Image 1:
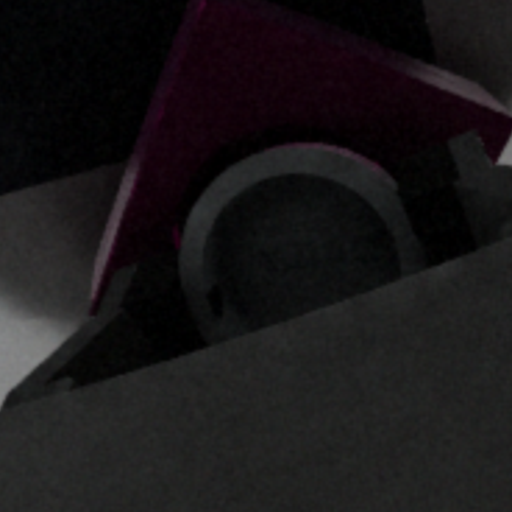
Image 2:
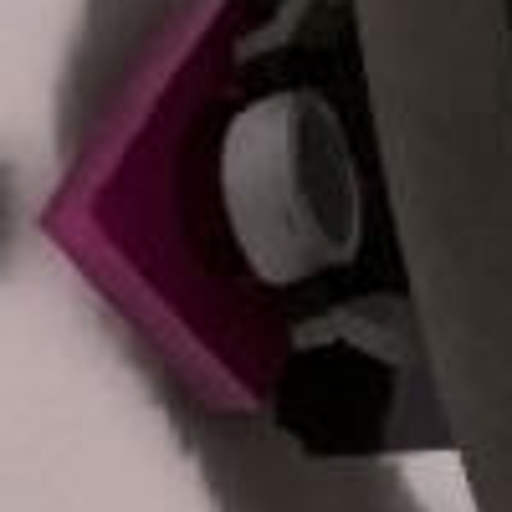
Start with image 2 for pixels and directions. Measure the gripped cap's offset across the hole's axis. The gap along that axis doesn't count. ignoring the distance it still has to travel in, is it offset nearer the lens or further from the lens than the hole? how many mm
nearer the lens, 1.9 mm
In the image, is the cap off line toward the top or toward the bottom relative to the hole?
Toward the bottom
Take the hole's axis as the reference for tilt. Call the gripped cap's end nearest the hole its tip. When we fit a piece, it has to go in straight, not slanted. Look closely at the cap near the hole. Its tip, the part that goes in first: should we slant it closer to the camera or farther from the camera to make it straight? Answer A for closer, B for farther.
B
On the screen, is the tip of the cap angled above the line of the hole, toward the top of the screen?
No
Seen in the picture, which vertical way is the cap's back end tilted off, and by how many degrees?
Up, 9.2°
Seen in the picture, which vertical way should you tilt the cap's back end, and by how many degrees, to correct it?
Down, 9.2°
